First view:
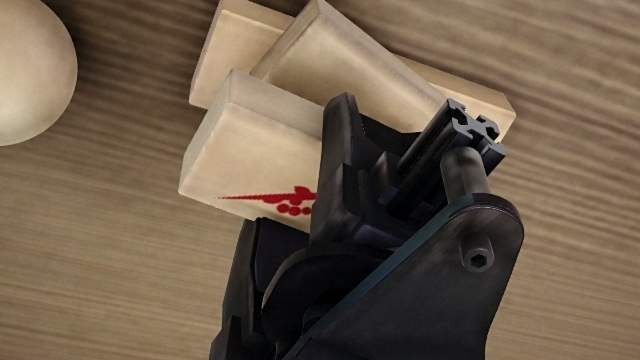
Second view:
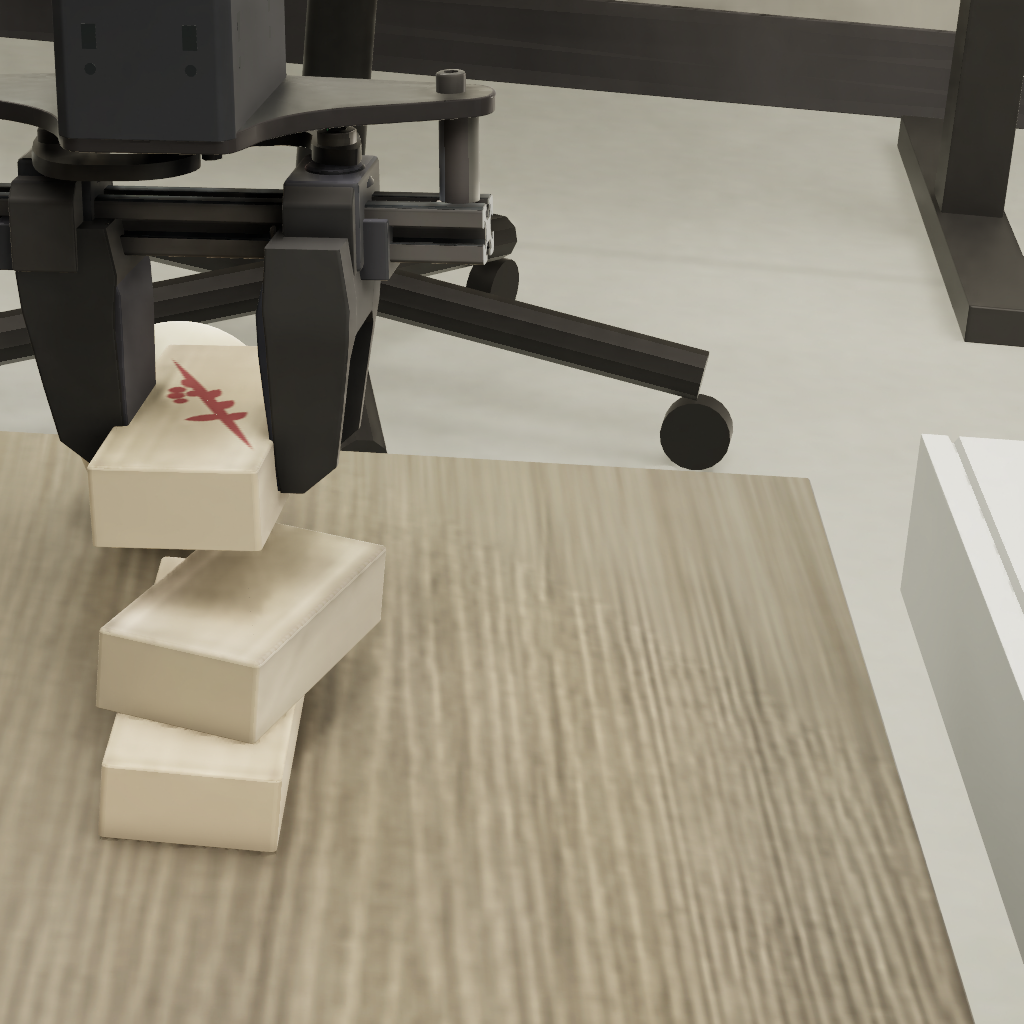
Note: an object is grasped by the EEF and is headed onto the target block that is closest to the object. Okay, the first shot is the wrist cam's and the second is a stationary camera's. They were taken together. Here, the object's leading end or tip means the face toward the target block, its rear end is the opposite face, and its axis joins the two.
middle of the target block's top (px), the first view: [370, 122]
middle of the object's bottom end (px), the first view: [319, 159]
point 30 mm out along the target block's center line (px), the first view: [386, 185]
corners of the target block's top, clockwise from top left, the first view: [319, 12], [487, 144], [412, 214], [245, 99]
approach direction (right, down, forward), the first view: [-0.07, -0.55, 0.83]
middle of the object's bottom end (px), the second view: [214, 482]
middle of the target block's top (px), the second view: [247, 584]
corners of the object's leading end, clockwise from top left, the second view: [171, 418], [327, 422], [261, 552], [91, 547]
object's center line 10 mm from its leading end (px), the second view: [211, 428]
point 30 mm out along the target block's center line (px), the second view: [259, 422]
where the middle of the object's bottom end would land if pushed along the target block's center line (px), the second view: [209, 553]
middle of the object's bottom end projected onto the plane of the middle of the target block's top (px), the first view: [315, 132]

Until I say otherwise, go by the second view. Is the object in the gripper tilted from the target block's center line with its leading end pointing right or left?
right

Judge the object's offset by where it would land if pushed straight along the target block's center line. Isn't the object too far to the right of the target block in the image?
No

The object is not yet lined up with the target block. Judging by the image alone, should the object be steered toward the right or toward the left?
Toward the right

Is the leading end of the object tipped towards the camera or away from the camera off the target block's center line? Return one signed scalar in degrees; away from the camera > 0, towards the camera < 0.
0

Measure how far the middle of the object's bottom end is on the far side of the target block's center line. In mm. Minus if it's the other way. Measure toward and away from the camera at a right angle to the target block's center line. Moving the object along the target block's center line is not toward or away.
13

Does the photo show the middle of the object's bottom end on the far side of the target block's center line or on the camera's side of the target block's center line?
far side

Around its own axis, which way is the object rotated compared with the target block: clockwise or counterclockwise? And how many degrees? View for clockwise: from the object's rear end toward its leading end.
11 deg counterclockwise

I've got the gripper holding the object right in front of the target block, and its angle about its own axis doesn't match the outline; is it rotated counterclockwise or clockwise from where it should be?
It's rotated 11° counterclockwise from where it should be.
